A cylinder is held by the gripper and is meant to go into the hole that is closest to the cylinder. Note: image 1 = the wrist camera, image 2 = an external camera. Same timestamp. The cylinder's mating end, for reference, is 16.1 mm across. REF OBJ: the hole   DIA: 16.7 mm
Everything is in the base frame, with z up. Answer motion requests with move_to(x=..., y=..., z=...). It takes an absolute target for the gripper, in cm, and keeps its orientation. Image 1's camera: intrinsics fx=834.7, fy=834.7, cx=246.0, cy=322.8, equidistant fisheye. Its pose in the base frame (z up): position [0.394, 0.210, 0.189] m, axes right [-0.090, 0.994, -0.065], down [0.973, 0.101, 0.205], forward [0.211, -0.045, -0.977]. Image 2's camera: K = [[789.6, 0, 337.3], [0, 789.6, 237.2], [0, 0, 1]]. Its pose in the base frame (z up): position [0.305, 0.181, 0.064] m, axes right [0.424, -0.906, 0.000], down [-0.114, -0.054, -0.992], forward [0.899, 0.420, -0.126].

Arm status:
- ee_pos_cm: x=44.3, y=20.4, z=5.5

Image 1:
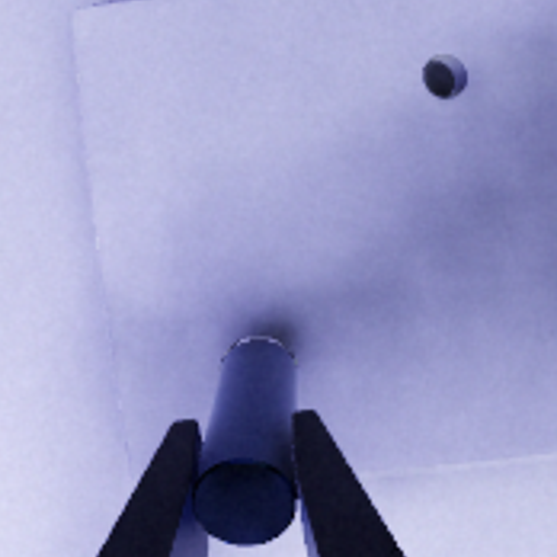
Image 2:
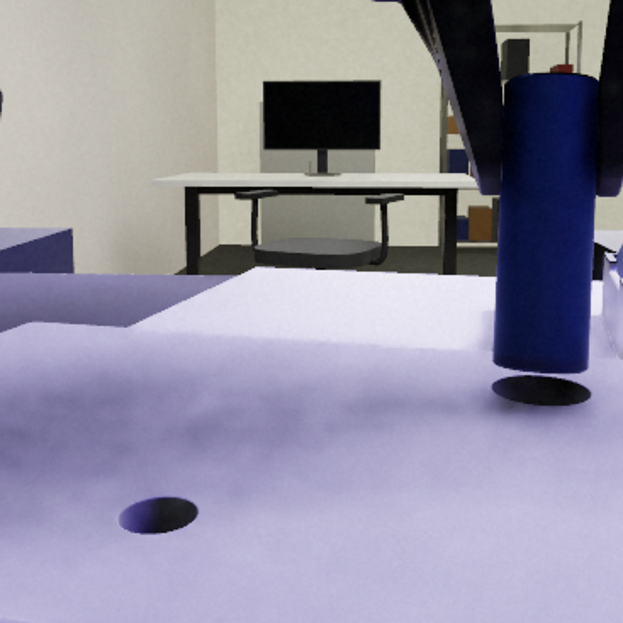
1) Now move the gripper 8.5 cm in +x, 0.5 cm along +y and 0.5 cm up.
move_to(x=52.8, y=20.9, z=6.0)
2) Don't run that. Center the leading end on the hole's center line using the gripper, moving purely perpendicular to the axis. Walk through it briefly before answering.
Now at x=44.3, y=20.4, z=5.5
Move by x=0.2, y=0.0, z=0.0
x: 44.3 + 0.2 = 44.5
y: 20.4 + 0.0 = 20.4
z: 5.5 + 0.0 = 5.5
=> move_to(x=44.5, y=20.4, z=5.5)
